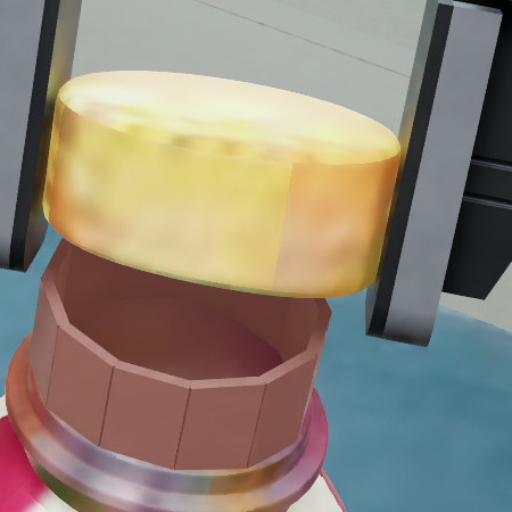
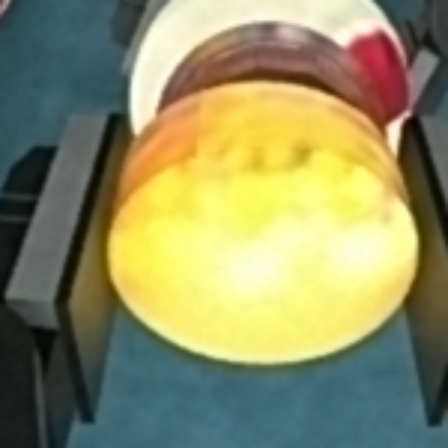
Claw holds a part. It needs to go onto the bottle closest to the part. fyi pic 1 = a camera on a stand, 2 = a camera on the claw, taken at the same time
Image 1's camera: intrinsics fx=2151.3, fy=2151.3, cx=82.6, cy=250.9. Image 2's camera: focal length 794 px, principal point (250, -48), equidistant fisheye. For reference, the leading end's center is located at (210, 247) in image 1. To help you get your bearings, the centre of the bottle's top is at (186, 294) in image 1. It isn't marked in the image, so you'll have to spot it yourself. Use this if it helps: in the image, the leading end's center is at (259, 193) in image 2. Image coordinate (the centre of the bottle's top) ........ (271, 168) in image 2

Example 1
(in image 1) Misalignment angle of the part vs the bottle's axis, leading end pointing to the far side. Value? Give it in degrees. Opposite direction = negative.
-18
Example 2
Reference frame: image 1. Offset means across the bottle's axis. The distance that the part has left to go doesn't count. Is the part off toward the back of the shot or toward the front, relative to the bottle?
Toward the back
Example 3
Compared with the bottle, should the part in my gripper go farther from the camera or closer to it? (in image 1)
It should go closer to the camera.
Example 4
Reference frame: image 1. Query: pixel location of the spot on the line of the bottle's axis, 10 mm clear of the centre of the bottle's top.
(199, 222)
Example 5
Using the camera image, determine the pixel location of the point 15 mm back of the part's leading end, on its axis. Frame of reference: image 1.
(232, 119)
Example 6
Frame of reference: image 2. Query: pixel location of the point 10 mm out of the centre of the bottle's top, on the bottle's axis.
(271, 191)
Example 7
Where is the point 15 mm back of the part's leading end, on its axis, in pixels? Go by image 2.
(259, 267)
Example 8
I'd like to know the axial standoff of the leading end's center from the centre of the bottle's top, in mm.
5.6 mm
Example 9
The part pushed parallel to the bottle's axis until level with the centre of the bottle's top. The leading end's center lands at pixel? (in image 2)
(259, 180)
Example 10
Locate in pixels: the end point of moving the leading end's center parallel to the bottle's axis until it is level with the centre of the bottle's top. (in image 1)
(203, 287)
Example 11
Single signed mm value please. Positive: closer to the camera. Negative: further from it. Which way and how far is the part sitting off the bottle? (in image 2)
-2.0
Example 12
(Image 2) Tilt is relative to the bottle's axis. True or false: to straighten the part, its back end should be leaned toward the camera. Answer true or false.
true
